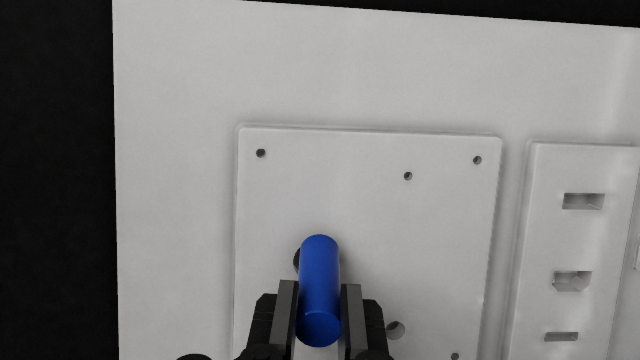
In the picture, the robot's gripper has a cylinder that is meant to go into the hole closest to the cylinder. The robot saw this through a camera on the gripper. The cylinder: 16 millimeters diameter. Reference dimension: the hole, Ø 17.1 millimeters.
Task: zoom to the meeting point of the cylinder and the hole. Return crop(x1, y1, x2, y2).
crop(230, 180, 400, 350)
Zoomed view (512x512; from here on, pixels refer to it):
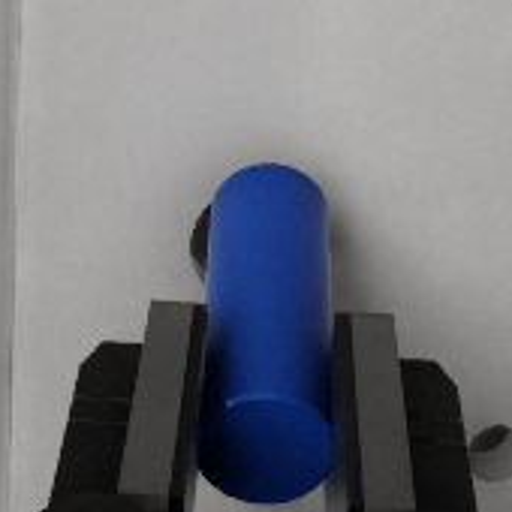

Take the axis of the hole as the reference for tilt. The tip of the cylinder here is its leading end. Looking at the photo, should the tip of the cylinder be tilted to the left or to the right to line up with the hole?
To the left.

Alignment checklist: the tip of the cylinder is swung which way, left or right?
right

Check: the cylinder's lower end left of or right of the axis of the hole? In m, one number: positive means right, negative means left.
0.004

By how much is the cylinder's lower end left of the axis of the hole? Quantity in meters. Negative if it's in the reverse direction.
-0.004

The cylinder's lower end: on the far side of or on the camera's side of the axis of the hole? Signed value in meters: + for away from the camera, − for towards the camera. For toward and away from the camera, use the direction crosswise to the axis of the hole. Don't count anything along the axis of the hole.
-0.005

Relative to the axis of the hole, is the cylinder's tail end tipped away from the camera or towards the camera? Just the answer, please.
away

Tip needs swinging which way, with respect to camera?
Away from the camera.

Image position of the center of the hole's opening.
(253, 245)

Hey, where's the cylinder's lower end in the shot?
(269, 211)

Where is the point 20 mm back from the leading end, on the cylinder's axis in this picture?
(267, 298)

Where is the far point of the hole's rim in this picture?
(274, 299)

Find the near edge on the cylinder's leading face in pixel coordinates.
(249, 164)

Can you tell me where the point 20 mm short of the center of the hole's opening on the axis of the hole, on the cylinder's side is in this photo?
(273, 300)

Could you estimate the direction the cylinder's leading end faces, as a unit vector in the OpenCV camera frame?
[0.01, -0.44, 0.90]

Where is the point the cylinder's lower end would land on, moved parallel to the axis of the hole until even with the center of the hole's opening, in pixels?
(267, 205)
